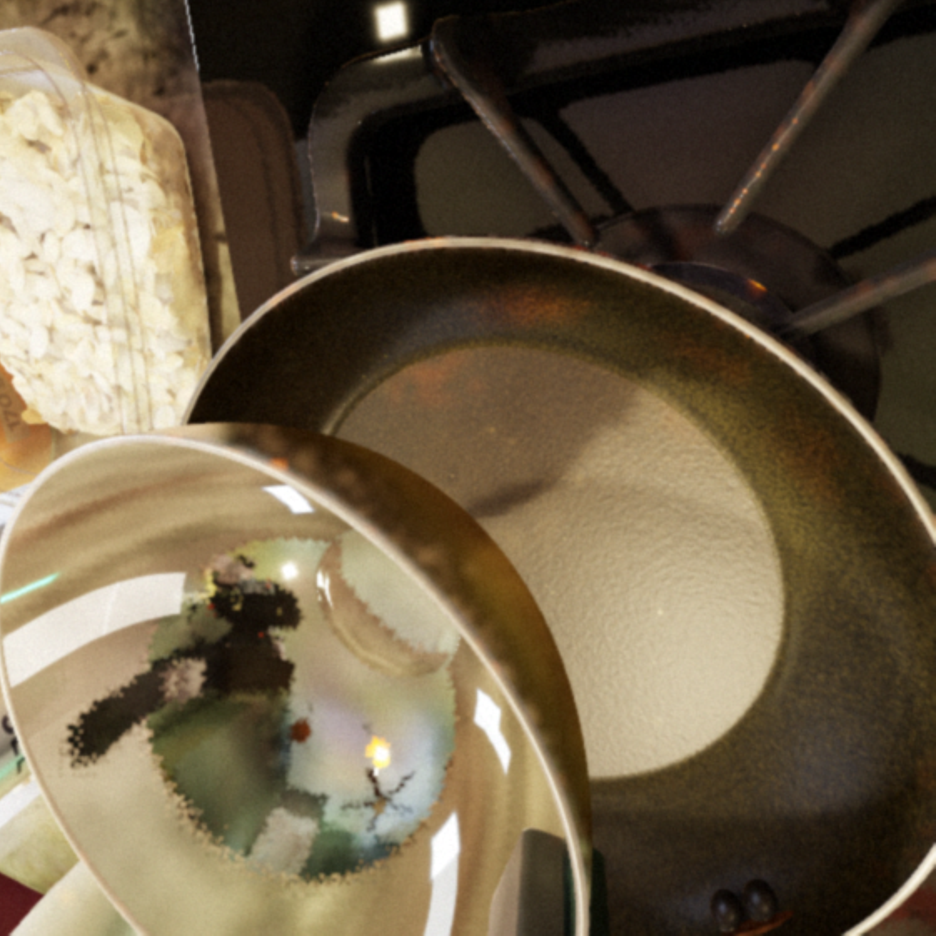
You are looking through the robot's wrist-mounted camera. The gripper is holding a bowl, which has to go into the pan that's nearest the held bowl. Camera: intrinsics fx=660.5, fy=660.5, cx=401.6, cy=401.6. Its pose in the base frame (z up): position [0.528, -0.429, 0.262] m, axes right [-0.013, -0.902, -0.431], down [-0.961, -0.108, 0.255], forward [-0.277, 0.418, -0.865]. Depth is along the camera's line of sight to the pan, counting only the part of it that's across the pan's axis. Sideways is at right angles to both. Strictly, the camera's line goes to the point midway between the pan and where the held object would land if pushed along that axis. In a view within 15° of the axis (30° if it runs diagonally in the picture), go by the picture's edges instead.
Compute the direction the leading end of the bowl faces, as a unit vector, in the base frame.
[0.00, -0.02, -1.00]
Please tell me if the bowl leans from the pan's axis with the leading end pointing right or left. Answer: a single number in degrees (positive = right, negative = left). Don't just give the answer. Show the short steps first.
Leading end at [386, 602]
50 mm back along its center line: [256, 743]
If it were straight, that would be at [261, 745]
The difference has a component of 5.3 px left
At about 5.56 px/mm, that's 5.3 / 5.56 = 1.0 mm
Its back end leans asin(1.0 / 50) = 1° that way, so its leading end points right
Final answer: 1
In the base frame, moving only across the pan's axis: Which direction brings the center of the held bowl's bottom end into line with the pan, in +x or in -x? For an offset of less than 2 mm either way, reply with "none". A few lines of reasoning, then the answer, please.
Move right ≈ 23.1 mm, along [-0.50, -0.87, 0.00]
Move away from the camera ≈ 2.2 mm, along [-0.87, 0.50, 0.00]
x: 23.1 × -0.5 + 2.2 × -0.87 = -13.5 mm
Final answer: -x
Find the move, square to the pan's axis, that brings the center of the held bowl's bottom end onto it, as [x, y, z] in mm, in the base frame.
[-13.4, -18.9, 0.0]
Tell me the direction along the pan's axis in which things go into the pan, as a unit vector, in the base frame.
[0.00, 0.00, -1.00]
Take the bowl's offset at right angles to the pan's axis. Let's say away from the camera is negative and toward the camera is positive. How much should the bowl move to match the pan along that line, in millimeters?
-2.2 mm
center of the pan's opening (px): [471, 645]
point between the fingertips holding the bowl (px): [547, 874]
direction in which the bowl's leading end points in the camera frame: [0.45, -0.25, 0.86]
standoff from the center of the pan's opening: 10.2 mm
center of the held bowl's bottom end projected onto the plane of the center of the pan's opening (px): [403, 582]
